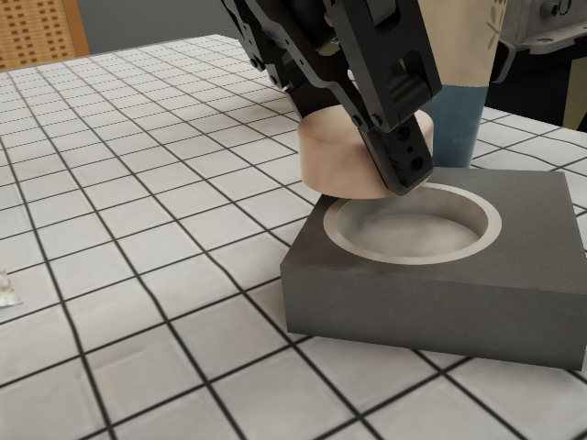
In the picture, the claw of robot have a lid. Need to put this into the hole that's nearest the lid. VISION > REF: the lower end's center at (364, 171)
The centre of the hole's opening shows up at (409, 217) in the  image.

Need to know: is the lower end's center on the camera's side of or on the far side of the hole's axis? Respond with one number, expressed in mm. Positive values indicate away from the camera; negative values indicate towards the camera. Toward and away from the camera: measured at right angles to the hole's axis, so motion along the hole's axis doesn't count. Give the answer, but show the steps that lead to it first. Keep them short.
Lower end at (364, 171), hole at (409, 217)
Gap along the axis ≈ 9.9 mm
Pushed straight in, it lands at (365, 189)
Its miss has a component of 28.7 px away from the camera
Scale that way ≈ 0.95 px/mm
Offset = 28.7 / 0.95 = 30.2 mm
Final answer: 30.2
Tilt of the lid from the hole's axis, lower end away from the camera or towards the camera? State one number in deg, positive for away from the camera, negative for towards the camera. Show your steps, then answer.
Lower end at (364, 171)
10 mm back along its center line: (364, 152)
If it were straight, that would be at (364, 152)
The difference has a component of 0.0 px away from the camera
At about 0.77 px/mm, that's 0.0 / 0.77 = 0.0 mm
Its back end leans asin(0.0 / 10) = 0° that way
Final answer: 0
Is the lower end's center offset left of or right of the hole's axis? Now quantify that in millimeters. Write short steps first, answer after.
Lower end at (364, 171), hole at (409, 217)
Gap along the axis ≈ 9.9 mm
Pushed straight in, it lands at (365, 189)
Its miss has a component of 43.9 px left
Scale that way ≈ 2.15 px/mm
Offset = 43.9 / 2.15 = 20.4 mm
Final answer: Left, 20.4 mm
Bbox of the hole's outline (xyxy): [335, 186, 488, 256]
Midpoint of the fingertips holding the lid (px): (368, 155)
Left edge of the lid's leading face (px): (300, 172)
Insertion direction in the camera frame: [0.09, 0.88, 0.47]
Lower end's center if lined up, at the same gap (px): (410, 197)
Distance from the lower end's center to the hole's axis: 36.6 mm
